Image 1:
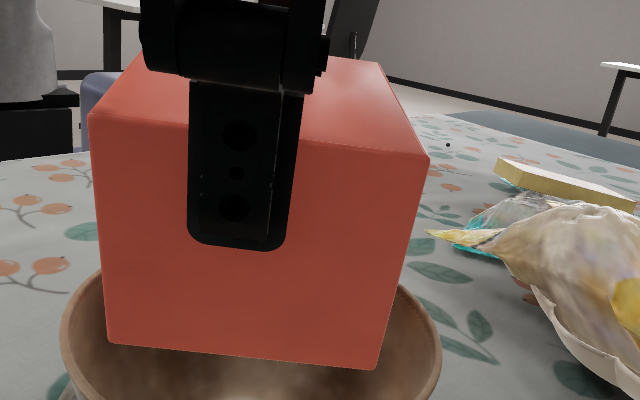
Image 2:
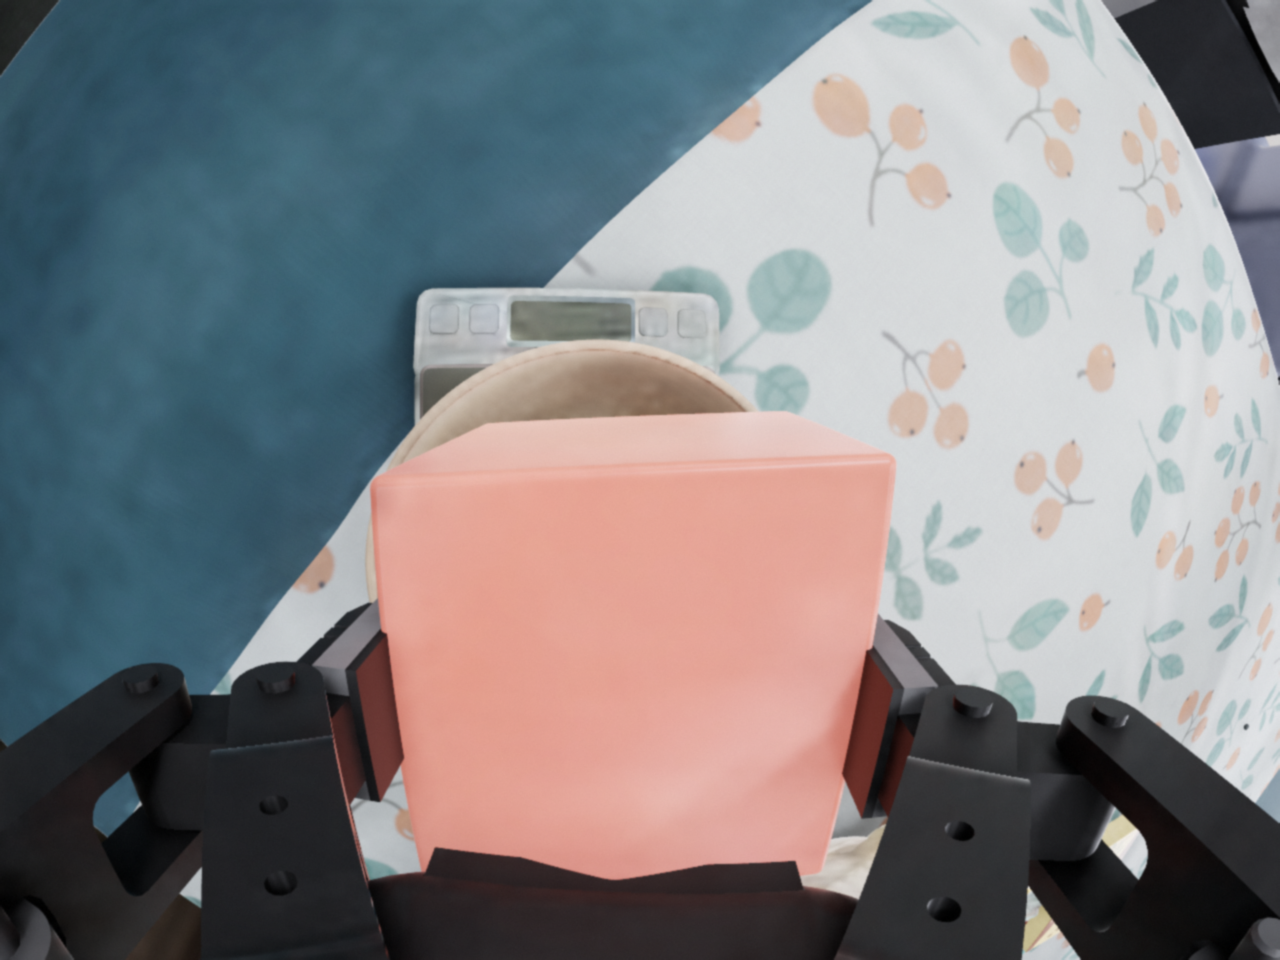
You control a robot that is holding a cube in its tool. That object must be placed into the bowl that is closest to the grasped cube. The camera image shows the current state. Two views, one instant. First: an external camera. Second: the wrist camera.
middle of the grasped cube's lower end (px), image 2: (631,569)
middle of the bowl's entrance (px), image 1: (259,311)
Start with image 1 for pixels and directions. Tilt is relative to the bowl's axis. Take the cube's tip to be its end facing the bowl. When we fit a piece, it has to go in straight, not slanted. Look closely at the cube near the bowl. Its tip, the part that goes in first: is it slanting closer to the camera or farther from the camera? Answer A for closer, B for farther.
B
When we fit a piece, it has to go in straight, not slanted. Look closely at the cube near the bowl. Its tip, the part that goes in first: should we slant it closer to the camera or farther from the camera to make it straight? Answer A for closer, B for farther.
A
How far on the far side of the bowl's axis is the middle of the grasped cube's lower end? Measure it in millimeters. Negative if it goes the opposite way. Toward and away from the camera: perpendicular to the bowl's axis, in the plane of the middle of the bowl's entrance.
8
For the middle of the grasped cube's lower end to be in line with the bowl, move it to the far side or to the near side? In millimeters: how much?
near side, 8 mm
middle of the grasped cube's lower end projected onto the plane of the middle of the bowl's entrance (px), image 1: (248,296)
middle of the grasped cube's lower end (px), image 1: (250,276)
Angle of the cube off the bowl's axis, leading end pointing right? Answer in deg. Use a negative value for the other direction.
0.6
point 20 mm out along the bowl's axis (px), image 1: (266,256)
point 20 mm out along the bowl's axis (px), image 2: (603,608)
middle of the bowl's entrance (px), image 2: (594,578)
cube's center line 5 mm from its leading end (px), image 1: (251,264)
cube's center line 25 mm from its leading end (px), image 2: (629,609)
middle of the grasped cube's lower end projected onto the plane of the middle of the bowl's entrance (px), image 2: (626,559)
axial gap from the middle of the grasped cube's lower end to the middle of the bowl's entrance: 8 mm
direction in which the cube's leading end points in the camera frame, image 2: [0.00, -0.19, 0.98]
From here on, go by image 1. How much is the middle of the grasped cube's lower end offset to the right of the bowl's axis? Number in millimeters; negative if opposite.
-4
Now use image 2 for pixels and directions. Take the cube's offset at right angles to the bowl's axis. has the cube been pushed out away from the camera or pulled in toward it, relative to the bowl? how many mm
pulled in toward the camera, 2 mm
